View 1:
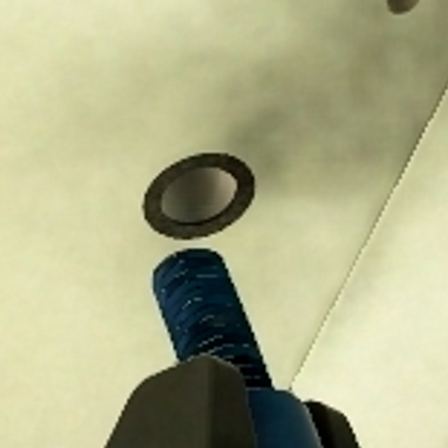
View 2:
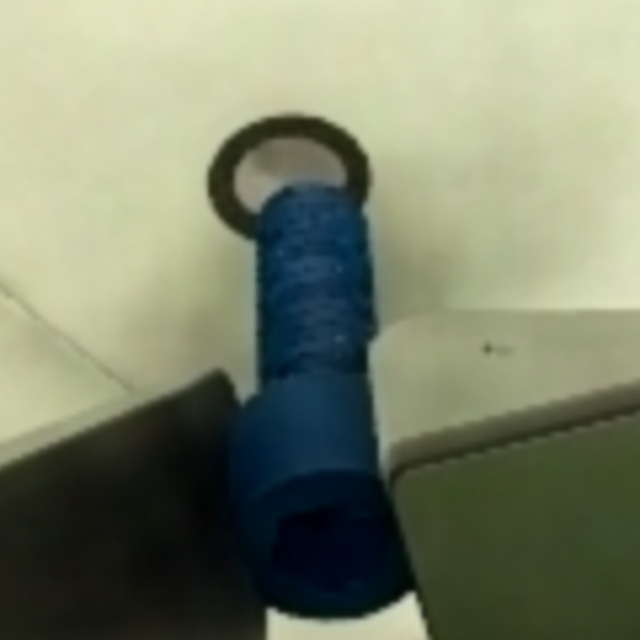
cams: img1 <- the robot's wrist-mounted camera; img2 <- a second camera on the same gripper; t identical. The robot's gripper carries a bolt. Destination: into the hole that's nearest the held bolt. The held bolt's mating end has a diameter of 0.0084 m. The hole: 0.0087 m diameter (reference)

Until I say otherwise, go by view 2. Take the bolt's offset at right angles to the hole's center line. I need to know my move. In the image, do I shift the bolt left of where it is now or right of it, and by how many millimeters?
Left of it, 1.4 mm

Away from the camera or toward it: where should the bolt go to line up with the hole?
Away from it

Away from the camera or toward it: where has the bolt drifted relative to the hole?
Toward it

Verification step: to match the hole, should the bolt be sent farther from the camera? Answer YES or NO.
YES
